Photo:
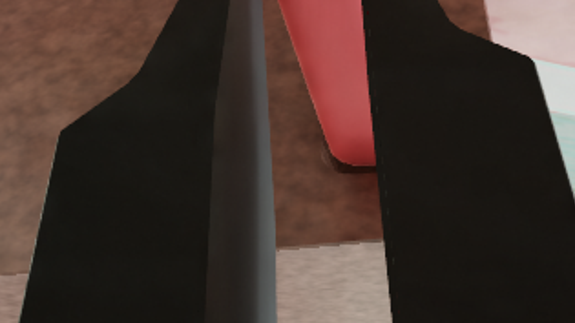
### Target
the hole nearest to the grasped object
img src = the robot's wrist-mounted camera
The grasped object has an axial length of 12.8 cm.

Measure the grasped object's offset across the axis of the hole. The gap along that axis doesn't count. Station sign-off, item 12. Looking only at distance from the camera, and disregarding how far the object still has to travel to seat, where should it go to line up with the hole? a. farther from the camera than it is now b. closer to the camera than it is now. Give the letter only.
a
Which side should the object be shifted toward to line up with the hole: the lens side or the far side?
the far side
